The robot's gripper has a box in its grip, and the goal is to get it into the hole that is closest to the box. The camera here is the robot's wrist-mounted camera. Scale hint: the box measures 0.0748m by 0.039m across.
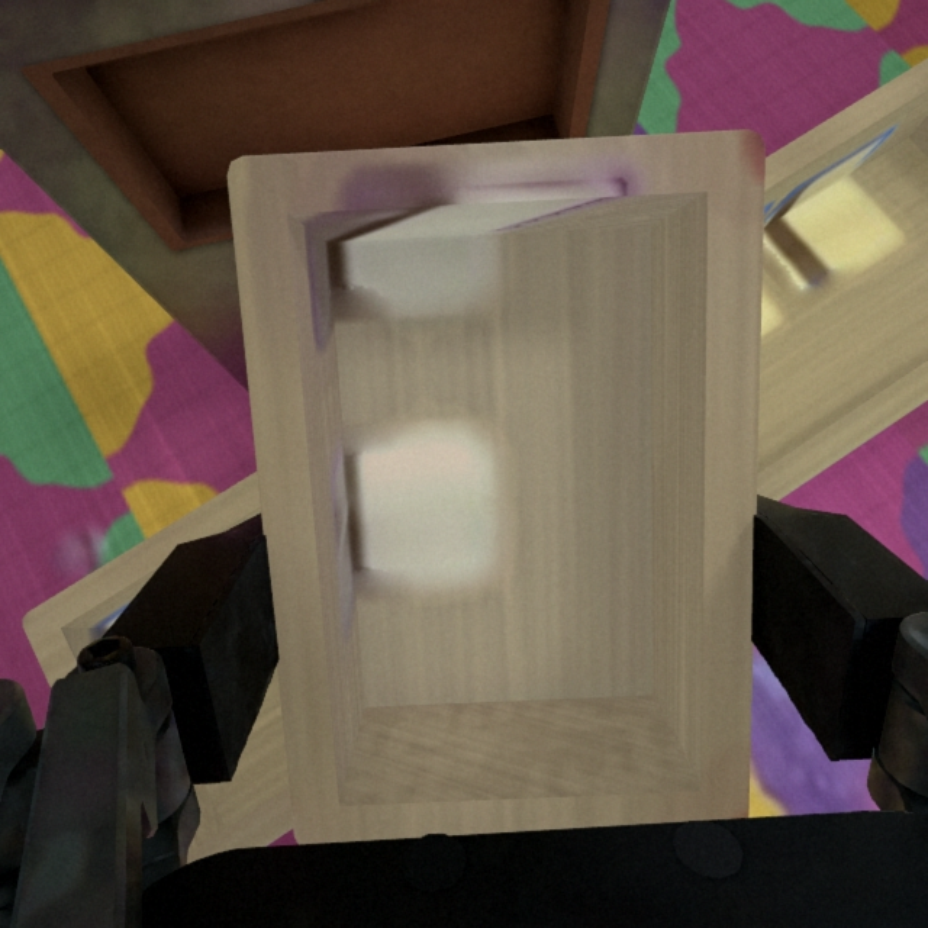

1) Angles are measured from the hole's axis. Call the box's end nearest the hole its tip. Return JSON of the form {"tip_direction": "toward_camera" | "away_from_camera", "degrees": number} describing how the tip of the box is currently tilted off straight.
{"tip_direction": "toward_camera", "degrees": 24}
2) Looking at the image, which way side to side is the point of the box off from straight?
Right
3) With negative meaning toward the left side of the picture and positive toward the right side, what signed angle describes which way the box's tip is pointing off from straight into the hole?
+11°
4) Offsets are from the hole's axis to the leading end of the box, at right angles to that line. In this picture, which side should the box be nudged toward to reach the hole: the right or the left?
It should be nudged toward the left.
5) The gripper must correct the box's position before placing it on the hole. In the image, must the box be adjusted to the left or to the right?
To the left
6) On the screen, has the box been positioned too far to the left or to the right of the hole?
It has been positioned too far to the right.
